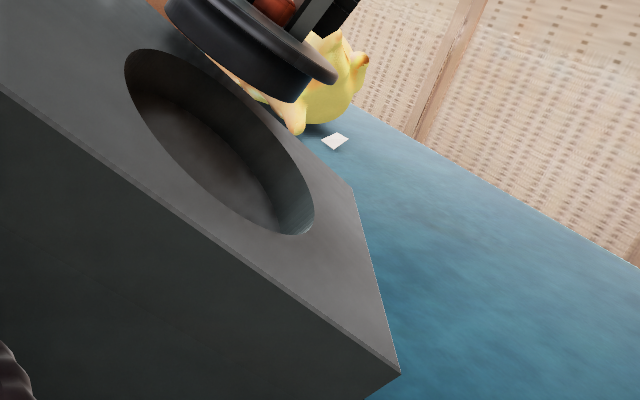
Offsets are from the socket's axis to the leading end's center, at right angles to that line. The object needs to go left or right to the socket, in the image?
Right

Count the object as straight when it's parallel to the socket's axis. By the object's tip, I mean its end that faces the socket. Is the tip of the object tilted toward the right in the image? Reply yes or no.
yes

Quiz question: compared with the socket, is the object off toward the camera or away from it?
Away from it

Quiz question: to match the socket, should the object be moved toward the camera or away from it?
Toward it

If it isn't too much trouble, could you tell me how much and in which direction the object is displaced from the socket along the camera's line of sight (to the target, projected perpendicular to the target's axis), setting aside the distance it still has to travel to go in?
31.0 mm away from the camera

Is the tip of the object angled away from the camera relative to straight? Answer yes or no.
no

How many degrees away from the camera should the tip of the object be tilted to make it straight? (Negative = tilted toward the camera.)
3°

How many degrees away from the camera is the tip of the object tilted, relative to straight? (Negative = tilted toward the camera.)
-3°
